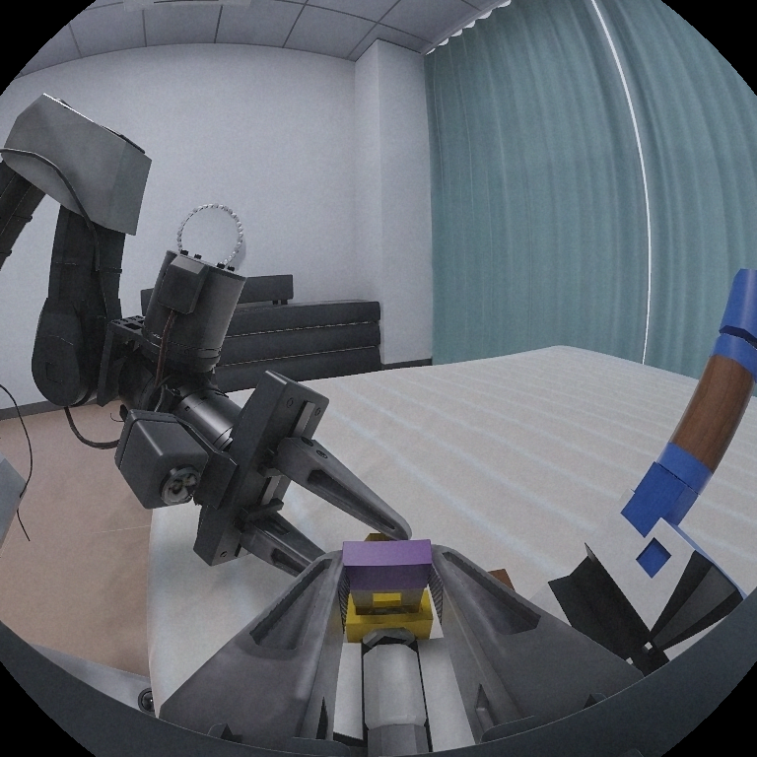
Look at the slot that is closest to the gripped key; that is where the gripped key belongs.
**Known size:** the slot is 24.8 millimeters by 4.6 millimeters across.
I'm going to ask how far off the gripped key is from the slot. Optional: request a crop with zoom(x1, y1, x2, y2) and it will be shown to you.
zoom(280, 450, 470, 640)
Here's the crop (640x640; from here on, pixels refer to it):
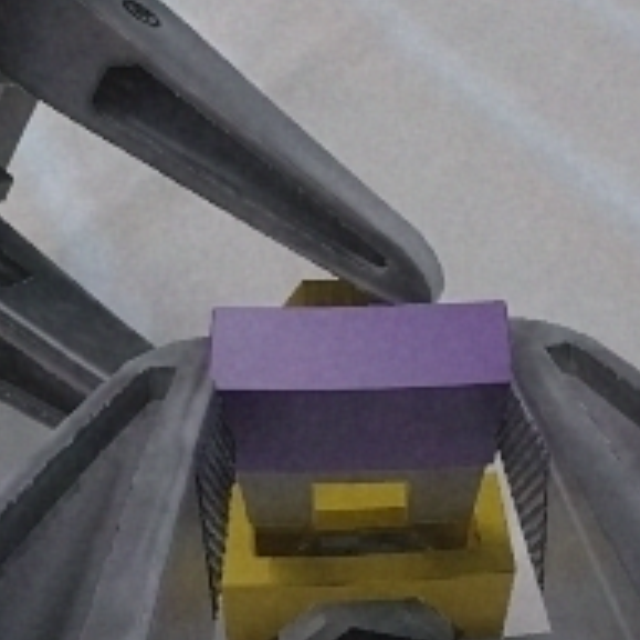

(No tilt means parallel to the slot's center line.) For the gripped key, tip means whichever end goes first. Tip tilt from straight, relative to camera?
15° away from the camera.

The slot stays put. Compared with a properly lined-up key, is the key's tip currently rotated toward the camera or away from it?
The tip is rotated 15° away from the camera.

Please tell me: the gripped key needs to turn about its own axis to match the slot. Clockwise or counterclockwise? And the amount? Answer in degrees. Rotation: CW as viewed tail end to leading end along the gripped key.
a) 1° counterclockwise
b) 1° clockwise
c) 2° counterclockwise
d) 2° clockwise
c

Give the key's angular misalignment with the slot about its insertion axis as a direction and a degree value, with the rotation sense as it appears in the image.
clockwise 2 deg

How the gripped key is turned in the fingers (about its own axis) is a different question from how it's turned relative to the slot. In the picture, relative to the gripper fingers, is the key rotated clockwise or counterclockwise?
It's rotated clockwise.

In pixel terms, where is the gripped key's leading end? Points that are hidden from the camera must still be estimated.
(360, 517)

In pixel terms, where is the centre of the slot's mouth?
(364, 531)

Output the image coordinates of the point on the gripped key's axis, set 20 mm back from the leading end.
(360, 452)

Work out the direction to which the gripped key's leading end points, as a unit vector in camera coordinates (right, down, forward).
[0.02, 0.86, 0.52]

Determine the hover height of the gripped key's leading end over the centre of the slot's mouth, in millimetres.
2.4 mm

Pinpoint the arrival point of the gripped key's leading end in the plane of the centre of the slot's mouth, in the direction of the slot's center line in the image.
(360, 529)
